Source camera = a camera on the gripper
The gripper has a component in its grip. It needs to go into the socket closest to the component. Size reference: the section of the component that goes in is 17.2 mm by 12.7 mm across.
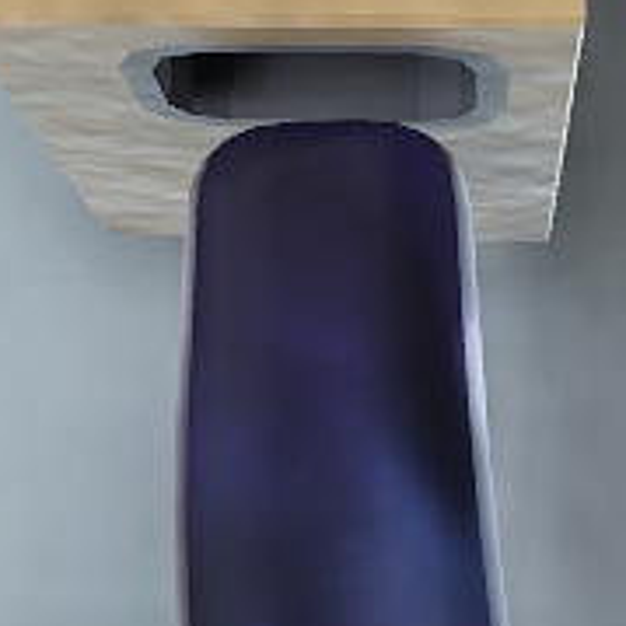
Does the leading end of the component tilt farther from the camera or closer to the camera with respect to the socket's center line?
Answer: farther
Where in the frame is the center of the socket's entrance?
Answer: (316, 88)
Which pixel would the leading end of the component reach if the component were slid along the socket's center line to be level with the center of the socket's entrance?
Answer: (325, 103)
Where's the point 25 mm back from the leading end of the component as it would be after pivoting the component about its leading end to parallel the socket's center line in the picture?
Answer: (317, 579)
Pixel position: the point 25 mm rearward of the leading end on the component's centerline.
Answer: (343, 572)
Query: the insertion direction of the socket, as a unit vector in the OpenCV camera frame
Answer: [0.05, -0.92, 0.40]
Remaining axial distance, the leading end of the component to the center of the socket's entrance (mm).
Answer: 2.3 mm
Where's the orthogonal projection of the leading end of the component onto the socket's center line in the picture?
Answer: (315, 125)
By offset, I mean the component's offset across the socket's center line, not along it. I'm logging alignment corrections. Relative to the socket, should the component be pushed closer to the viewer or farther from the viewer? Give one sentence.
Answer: It should be pushed closer to the viewer.
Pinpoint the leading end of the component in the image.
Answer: (325, 140)
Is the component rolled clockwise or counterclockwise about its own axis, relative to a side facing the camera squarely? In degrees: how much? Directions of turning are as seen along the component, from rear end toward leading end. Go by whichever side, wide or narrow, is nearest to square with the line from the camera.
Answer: counterclockwise, 2°
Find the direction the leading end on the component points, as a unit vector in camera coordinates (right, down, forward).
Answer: [0.00, -0.86, 0.52]
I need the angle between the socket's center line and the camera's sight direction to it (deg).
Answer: 74°
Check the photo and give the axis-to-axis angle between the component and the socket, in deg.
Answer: 8°
